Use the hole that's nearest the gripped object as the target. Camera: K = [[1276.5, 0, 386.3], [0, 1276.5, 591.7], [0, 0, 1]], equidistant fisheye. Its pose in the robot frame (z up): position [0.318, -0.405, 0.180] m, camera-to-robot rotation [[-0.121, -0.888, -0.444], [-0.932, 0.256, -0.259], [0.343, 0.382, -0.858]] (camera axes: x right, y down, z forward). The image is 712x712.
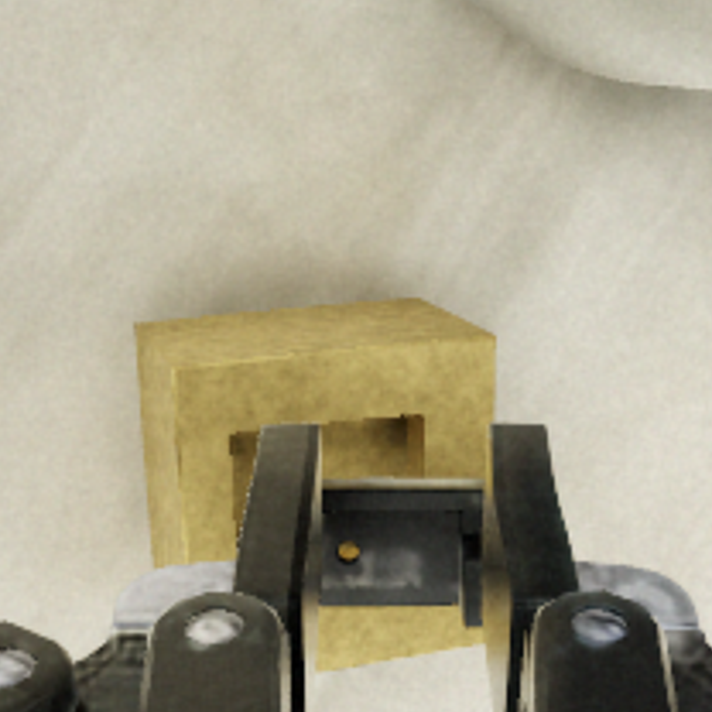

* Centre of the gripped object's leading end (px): (399, 540)
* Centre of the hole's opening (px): (331, 496)
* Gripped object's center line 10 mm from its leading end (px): (401, 571)
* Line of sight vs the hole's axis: 26 degrees
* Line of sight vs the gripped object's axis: 21 degrees
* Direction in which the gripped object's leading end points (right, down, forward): [-0.01, -0.40, 0.92]
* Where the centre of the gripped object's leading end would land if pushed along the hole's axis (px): (367, 508)
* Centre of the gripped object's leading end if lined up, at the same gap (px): (362, 528)
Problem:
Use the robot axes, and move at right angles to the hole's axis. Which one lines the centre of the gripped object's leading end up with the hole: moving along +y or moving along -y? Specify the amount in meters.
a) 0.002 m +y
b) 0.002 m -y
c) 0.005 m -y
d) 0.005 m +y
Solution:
d
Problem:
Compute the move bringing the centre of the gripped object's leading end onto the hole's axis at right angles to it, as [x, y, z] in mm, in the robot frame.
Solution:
[3.0, 4.6, 0.0]
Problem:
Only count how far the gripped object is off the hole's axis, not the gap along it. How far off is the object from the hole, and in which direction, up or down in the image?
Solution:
2 mm down
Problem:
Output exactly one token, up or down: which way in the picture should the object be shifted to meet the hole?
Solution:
up
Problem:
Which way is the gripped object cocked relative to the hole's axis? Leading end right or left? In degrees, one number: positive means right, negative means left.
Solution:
+20
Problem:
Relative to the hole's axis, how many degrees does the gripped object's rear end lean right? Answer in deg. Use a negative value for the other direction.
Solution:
-20
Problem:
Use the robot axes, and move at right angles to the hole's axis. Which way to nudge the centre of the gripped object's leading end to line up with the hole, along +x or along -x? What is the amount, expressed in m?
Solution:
0.003 m +x
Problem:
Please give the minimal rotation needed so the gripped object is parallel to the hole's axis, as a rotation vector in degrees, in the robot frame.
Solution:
[19, -3, 0]
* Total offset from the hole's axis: 0.005 m
